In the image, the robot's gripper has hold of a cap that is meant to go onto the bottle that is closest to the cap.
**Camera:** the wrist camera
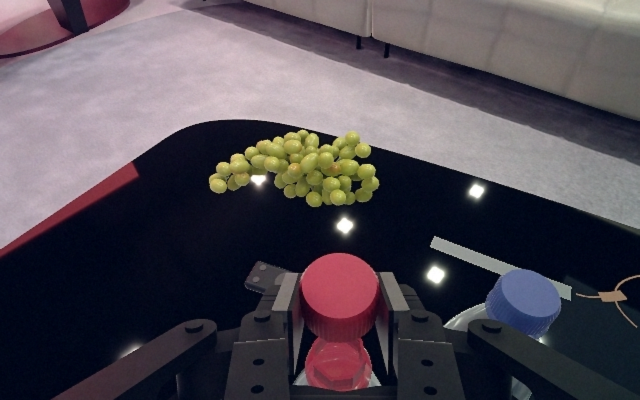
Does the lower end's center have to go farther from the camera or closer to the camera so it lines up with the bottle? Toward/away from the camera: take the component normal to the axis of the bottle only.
closer
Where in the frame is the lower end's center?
(339, 305)
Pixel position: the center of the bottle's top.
(338, 352)
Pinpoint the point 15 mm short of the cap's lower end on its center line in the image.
(339, 284)
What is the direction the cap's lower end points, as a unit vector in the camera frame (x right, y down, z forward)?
[0.04, 0.69, 0.72]
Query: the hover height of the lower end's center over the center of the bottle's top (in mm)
33.9 mm
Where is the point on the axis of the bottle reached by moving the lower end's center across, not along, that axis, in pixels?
(338, 315)
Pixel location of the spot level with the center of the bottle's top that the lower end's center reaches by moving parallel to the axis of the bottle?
(338, 342)
